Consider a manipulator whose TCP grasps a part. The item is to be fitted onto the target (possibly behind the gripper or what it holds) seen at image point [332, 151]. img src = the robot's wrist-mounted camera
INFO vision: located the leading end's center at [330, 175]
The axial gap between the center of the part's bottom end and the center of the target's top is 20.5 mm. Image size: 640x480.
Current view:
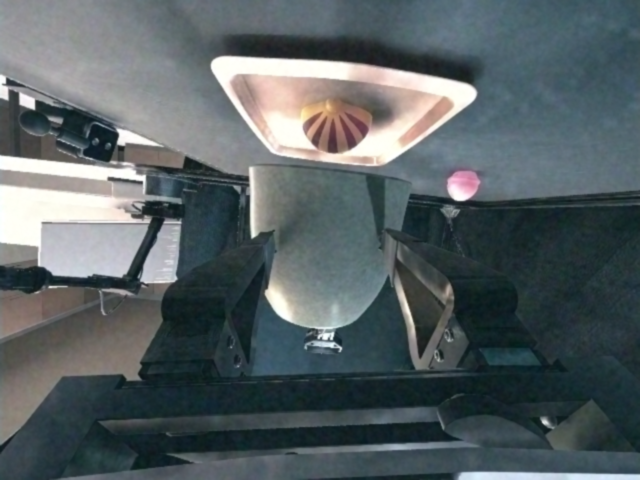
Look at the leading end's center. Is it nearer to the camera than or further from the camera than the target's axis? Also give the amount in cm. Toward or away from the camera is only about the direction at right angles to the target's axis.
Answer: Can't tell exactly from this view: probably between 1.40 cm nearer and 0.00 cm. A closer look or another angle would help.
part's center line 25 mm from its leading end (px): [326, 207]
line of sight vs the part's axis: 86°
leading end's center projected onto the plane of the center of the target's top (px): [333, 149]
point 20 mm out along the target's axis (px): [329, 176]

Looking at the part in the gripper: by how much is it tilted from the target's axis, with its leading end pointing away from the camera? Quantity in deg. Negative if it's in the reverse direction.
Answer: -4

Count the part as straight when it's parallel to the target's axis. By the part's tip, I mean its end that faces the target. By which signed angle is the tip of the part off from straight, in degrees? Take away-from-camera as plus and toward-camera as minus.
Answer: -4°
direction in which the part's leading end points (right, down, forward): [0.10, -0.98, -0.18]
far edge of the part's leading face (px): [329, 180]
